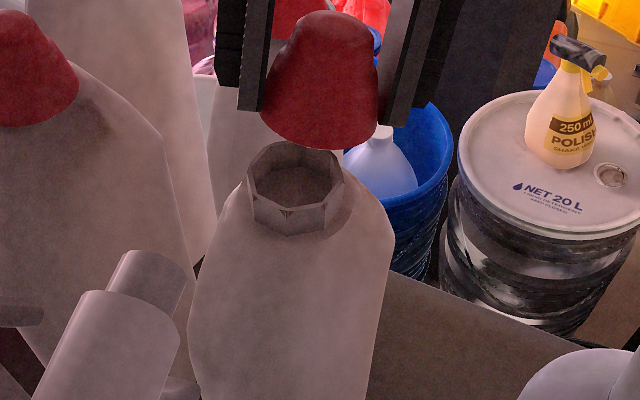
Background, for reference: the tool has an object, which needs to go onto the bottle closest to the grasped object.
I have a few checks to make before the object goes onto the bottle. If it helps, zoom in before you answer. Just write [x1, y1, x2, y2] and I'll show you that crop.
[160, 20, 430, 290]
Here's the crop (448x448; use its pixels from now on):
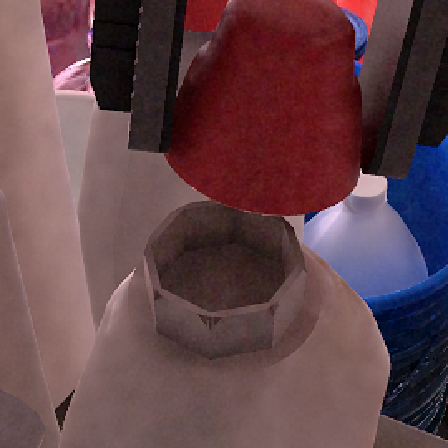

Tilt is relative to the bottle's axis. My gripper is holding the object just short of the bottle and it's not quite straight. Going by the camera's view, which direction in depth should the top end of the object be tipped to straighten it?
Toward the camera

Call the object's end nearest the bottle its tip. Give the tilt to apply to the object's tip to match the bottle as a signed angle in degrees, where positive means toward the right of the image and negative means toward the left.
+10°

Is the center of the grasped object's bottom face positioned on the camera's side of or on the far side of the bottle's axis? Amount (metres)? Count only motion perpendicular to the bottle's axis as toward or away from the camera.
0.014 m to the far side

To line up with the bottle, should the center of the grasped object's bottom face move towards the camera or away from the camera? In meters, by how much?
0.014 m towards
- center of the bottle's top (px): (224, 254)
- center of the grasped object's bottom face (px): (260, 156)
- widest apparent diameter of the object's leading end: 202 px
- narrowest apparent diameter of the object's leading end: 115 px
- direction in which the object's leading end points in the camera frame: [-0.18, 0.73, 0.66]
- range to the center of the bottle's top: 18.8 cm
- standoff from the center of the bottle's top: 0.010 m
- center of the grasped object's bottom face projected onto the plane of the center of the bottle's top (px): (259, 197)
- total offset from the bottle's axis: 0.015 m
